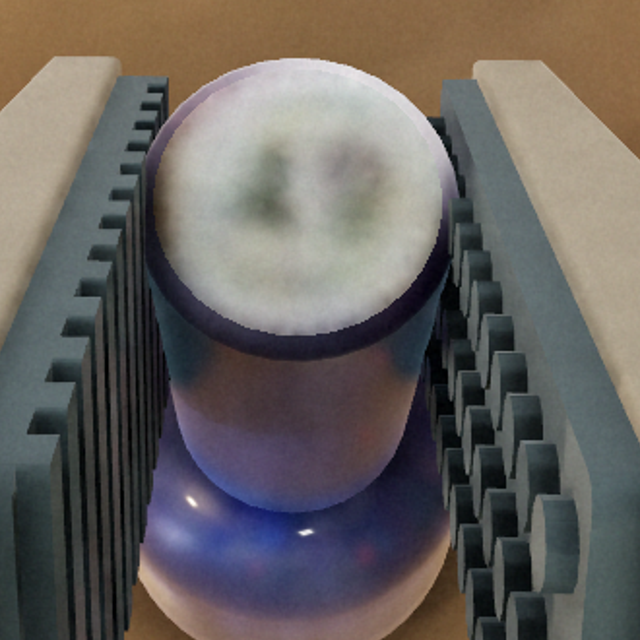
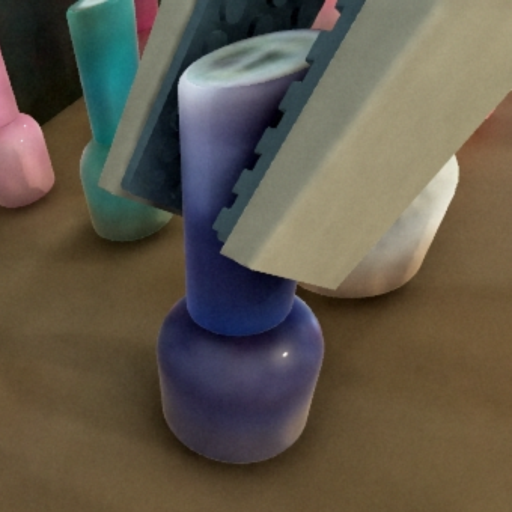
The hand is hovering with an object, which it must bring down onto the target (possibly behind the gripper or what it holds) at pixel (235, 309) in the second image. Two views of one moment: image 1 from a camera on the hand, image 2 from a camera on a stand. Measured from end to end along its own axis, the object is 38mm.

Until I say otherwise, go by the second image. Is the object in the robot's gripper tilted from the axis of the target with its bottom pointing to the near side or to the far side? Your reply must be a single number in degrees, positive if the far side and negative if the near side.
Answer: -1.1

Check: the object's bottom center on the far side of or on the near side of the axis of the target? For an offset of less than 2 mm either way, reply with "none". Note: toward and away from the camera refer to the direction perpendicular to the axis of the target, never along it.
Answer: none

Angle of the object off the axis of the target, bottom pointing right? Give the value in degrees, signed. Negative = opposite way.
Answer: -0.7
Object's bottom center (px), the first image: (291, 402)
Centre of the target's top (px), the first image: (287, 399)
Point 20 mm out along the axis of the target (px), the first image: (287, 302)
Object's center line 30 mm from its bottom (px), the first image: (295, 252)
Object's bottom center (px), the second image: (236, 303)
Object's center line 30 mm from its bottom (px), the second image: (251, 127)
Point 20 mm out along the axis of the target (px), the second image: (241, 210)
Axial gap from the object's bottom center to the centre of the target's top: 0.9 mm
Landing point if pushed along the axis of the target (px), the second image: (236, 307)
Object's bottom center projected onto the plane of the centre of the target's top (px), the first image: (291, 405)

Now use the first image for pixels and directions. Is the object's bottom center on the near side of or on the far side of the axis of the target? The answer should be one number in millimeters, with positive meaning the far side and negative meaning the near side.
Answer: -0.5
